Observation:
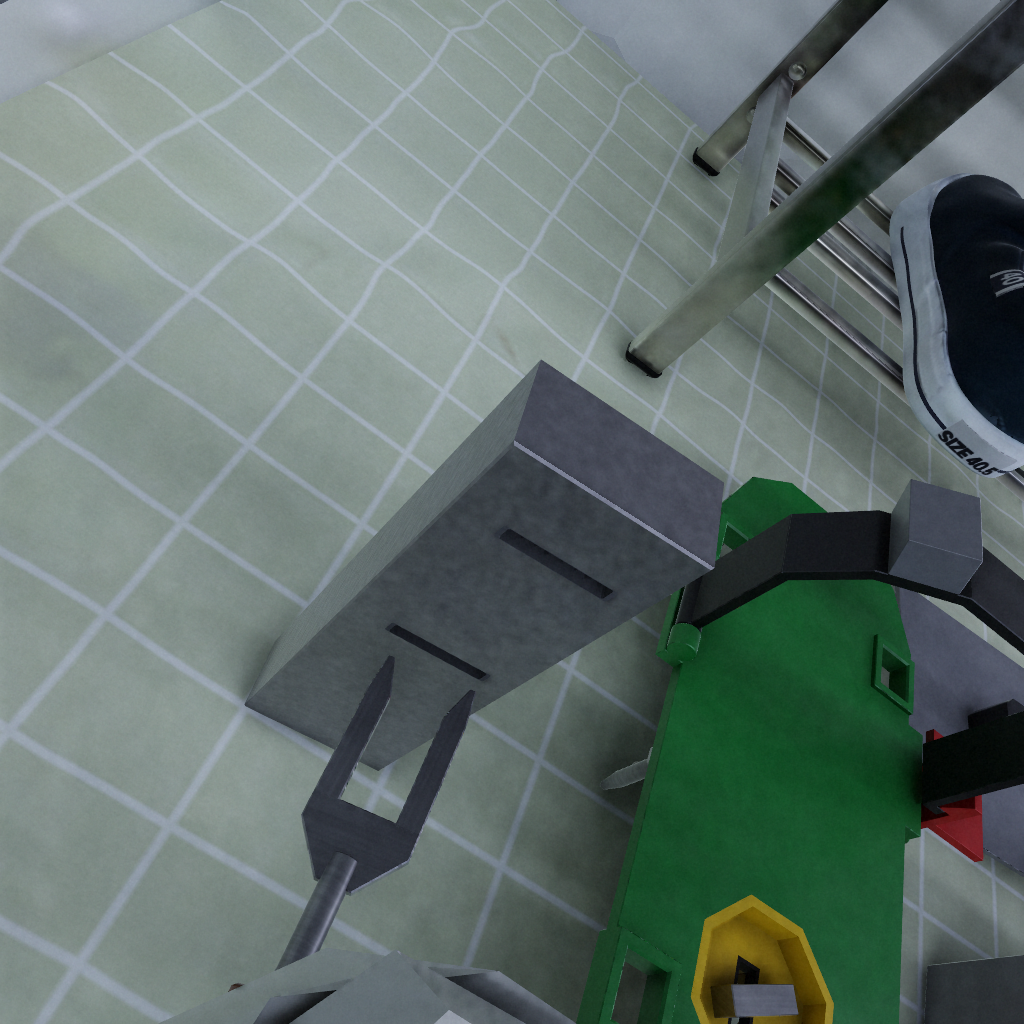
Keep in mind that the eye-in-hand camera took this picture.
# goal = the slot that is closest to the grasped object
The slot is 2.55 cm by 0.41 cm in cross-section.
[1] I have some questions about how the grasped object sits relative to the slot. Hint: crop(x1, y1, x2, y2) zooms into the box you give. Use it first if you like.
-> crop(130, 564, 590, 1024)
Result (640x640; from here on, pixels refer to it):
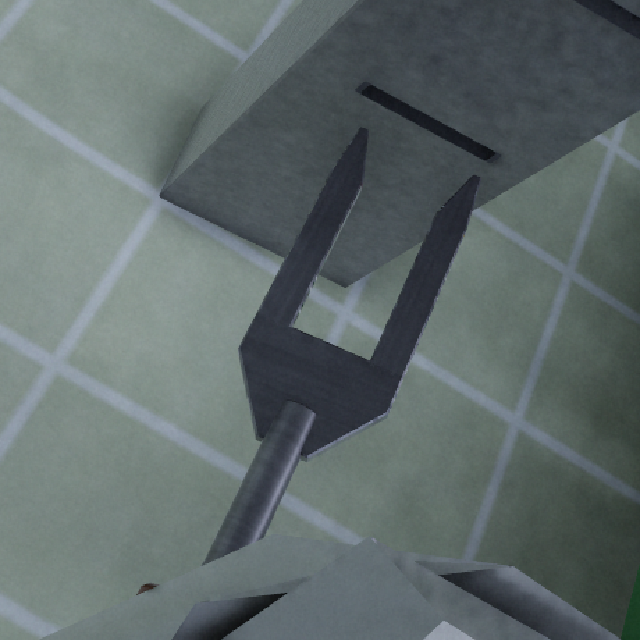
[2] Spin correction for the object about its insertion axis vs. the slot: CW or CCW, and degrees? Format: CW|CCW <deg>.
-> CW 21
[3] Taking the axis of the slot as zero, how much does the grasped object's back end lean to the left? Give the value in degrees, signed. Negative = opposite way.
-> 6
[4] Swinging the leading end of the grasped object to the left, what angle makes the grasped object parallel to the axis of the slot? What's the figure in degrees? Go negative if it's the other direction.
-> 6
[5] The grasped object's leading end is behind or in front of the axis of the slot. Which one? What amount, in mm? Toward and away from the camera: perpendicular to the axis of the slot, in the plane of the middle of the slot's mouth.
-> Behind, 0.1 mm
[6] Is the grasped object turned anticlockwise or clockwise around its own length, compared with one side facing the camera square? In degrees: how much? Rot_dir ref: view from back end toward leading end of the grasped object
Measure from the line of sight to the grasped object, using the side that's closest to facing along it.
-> Anticlockwise, 5°
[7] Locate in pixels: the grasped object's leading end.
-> x=420, y=154
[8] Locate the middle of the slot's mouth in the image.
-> x=429, y=123
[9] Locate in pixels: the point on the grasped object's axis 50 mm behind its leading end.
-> x=284, y=442
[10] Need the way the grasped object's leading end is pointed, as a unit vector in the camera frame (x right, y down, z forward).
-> [0.33, -0.70, 0.63]
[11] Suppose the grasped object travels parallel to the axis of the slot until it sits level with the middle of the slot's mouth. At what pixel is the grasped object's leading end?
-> x=430, y=124
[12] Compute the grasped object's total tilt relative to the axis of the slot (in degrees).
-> 6°
